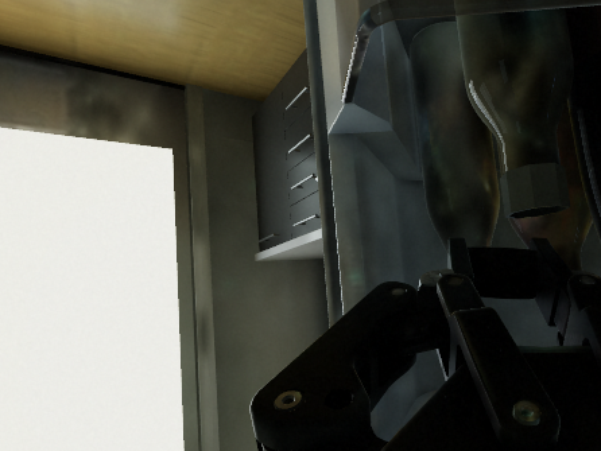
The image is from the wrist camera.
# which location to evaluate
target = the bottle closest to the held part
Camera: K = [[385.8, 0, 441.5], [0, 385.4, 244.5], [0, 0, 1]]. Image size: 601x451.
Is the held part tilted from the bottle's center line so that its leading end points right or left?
right

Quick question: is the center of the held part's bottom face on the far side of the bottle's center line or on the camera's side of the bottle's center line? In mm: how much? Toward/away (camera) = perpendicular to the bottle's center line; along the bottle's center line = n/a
Hard to tell from this view: somewhere between 6.0 mm to the camera's side and 10.0 mm to the far side. A closer look or another angle would help.

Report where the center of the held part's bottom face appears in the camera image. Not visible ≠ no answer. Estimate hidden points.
(501, 249)

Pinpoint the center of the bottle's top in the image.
(536, 212)

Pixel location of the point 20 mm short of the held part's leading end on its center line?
(499, 296)

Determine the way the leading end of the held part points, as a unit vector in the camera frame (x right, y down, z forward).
[0.05, -1.00, 0.04]

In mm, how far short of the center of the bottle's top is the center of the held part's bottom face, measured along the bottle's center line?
12.1 mm

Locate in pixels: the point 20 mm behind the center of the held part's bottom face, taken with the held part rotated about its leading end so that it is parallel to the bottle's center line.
(507, 296)

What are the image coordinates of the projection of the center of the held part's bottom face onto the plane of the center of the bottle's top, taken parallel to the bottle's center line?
(497, 220)
